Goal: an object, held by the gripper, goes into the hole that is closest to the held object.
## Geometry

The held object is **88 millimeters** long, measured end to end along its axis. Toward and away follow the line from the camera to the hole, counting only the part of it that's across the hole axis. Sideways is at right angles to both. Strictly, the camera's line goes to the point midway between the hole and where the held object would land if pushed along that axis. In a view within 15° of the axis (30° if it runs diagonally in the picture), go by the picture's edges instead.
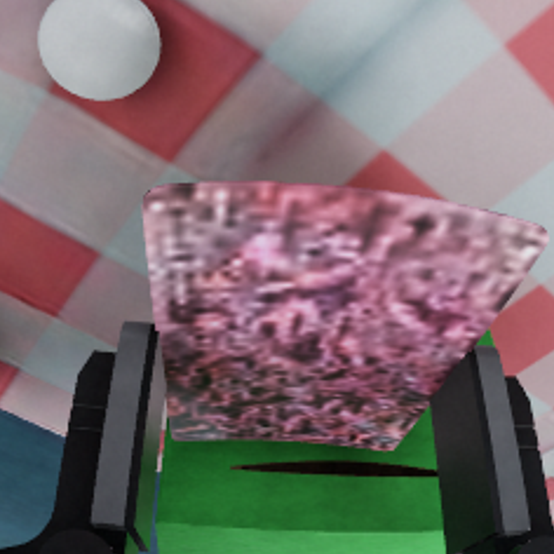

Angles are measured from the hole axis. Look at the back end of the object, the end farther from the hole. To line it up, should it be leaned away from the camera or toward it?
Away
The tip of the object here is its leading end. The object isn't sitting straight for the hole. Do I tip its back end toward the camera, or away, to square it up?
Away
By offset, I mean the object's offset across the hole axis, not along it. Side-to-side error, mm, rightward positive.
-19 mm
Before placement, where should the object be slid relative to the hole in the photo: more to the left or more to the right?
It should be slid more to the right.
